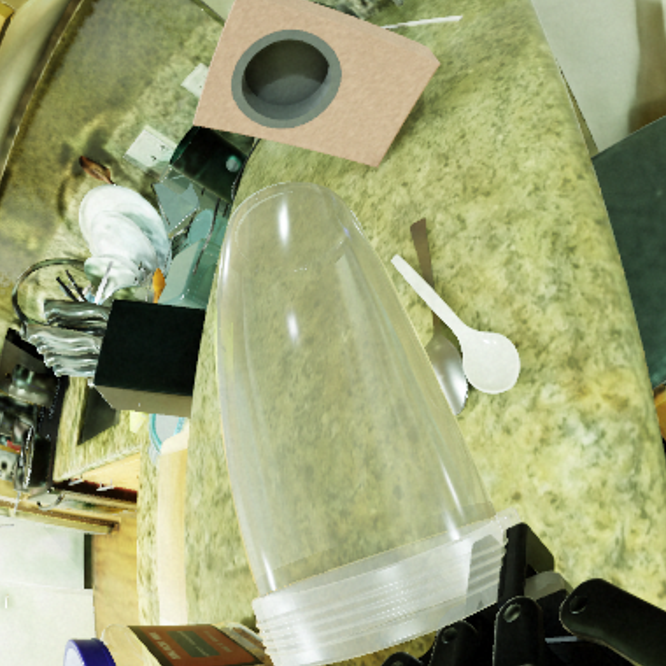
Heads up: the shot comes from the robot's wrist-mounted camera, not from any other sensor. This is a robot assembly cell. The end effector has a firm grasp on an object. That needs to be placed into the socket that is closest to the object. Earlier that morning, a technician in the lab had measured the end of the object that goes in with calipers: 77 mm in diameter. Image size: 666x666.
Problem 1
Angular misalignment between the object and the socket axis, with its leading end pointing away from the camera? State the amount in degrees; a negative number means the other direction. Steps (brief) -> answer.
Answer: Leading end at (287, 228)
50 mm back along its center line: (303, 305)
If it were straight, that would be at (293, 299)
The difference has a component of 8.0 px away from the camera
At about 1.5 px/mm, that's 8.0 / 1.5 = 5.3 mm
Its back end leans asin(5.3 / 50) = 6° that way, so its leading end points towards the camera
Answer: -6
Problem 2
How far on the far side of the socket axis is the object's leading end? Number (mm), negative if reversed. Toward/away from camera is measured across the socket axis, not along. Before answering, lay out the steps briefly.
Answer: Leading end at (287, 228), socket at (286, 81)
Gap along the axis ≈ 216.5 mm
Pushed straight in, it lands at (286, 77)
Its miss has a component of 4.1 px towards the camera
Scale that way ≈ 1.02 px/mm
Offset = 4.1 / 1.02 = 4.0 mm
Answer: -4.0
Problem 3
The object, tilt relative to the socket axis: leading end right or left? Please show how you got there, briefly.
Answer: Leading end at (287, 228)
50 mm back along its center line: (303, 305)
If it were straight, that would be at (293, 299)
The difference has a component of 9.3 px right
At about 2.19 px/mm, that's 9.3 / 2.19 = 4.2 mm
Its back end leans asin(4.2 / 50) = 5° that way, so its leading end points left
Answer: Left
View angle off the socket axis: 21°
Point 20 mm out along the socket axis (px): (285, 89)
